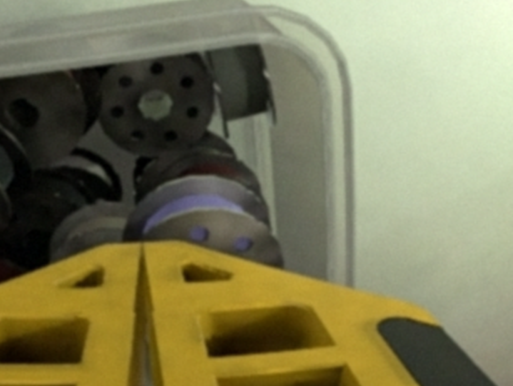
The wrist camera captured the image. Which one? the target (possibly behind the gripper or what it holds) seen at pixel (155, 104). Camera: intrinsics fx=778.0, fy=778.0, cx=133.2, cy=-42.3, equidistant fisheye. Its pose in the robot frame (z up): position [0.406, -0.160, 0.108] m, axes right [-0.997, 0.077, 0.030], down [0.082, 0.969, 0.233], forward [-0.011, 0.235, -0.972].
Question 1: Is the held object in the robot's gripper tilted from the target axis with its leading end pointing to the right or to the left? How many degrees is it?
left, 1 deg
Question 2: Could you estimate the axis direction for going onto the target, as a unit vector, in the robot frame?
[0.00, 0.00, -1.00]
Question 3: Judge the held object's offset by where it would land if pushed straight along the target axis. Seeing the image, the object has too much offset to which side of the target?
The right
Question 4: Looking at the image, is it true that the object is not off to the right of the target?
No
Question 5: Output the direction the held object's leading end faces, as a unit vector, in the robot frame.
[0.01, 0.02, -1.00]
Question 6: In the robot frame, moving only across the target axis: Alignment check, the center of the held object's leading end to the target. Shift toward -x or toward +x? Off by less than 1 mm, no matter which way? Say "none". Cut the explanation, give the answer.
+x
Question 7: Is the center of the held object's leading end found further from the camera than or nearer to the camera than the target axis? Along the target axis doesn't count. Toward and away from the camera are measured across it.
further
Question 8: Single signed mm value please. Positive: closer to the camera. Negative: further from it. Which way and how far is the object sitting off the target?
-6.4
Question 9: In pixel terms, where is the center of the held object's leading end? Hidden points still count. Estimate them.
[197, 240]
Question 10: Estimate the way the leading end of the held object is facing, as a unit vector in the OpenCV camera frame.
[-0.04, -0.22, 0.98]
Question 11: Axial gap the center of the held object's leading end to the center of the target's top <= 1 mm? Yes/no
no
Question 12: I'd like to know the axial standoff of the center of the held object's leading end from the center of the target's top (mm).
33.8 mm
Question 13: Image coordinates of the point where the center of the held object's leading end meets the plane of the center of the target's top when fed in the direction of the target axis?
[177, 133]
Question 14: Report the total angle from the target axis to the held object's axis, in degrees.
1 deg
